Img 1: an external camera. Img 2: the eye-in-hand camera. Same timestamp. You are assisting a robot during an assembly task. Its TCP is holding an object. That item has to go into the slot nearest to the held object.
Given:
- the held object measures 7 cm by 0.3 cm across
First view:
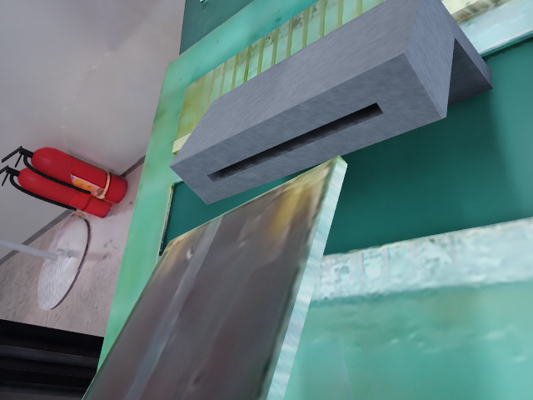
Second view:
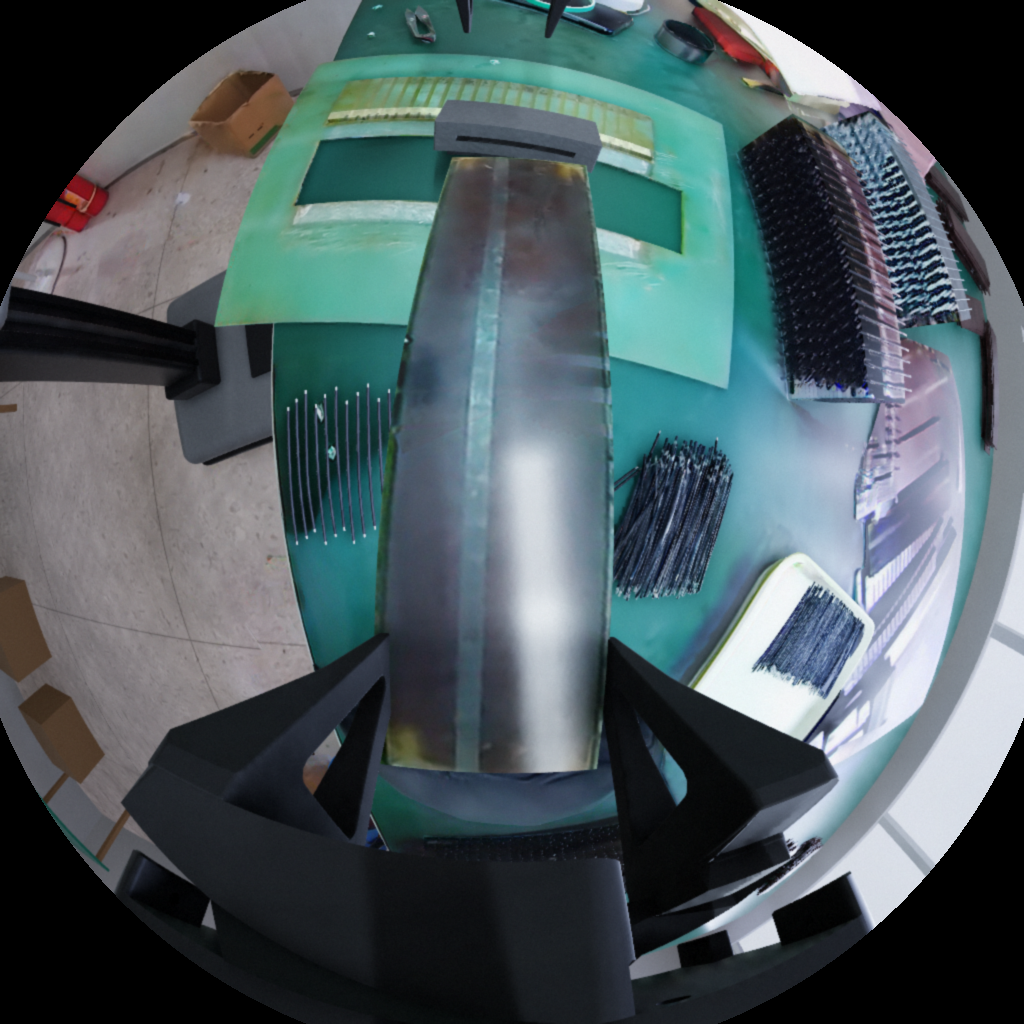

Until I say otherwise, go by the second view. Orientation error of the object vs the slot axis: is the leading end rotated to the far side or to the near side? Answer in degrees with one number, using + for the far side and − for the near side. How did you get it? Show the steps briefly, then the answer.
If it were straight, the object would be seen about 27° from end-on
It's seen about 29° from end-on
Its back end leans 29 - 27 = 2° to the far side, so its leading end points to the near side
Final answer: -2
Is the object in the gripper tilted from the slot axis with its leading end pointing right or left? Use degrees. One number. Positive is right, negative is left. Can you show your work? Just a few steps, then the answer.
Leading end at (519, 160)
50 mm back along its center line: (515, 209)
If it were straight, that would be at (515, 207)
The difference has a component of 0.6 px right
At about 2.27 px/mm, that's 0.6 / 2.27 = 0.3 mm
Its back end leans asin(0.3 / 50) = 0° that way
Final answer: 0
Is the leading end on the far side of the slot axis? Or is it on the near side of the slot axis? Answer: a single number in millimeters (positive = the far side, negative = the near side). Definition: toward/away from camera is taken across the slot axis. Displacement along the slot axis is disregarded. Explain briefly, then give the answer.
The second view: leading end at (519, 160), slot at (515, 144)
The first view: leading end at (242, 209), slot at (282, 148)
Let g be the gap along the axis, d the offset away from the second view's camera, and s the offset to the right in the second view
s ≈ 2.8 mm
In the second view it looks 9.4 mm out along the axis: 0.42 g + 0.91 d - 0.01 s = 9.4
In the first view it looks 19.1 mm out along the axis: 0.69 g + 0.34 d - 0.63 s = 19.1
Solving: g = 32.5 mm, d = -4.7 mm
Final answer: -4.7
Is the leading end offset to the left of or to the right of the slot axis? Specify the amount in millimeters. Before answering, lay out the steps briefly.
Leading end at (519, 160), slot at (515, 144)
Gap along the axis ≈ 32.7 mm
Pushed straight in, it lands at (521, 138)
Its miss has a component of 4.9 px right
Scale that way ≈ 1.73 px/mm
Offset = 4.9 / 1.73 = 2.8 mm
Final answer: 2.8 mm right
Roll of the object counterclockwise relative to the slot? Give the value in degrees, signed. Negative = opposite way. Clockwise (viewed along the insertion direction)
+6
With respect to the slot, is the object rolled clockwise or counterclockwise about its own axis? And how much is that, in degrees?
6 degrees counterclockwise
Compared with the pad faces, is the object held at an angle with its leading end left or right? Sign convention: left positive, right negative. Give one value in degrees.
-1
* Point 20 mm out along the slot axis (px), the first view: (262, 191)
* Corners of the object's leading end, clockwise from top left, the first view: (170, 239), (339, 155), (347, 164), (177, 245)
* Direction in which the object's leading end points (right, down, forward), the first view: [0.30, -0.72, 0.63]
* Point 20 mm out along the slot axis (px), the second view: (514, 157)
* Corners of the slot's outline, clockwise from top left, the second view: (455, 135), (575, 153), (573, 157), (455, 140)
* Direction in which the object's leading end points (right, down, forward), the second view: [0.04, -0.99, 0.14]
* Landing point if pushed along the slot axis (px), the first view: (278, 134)
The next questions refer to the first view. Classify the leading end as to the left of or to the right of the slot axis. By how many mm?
3.0 mm left
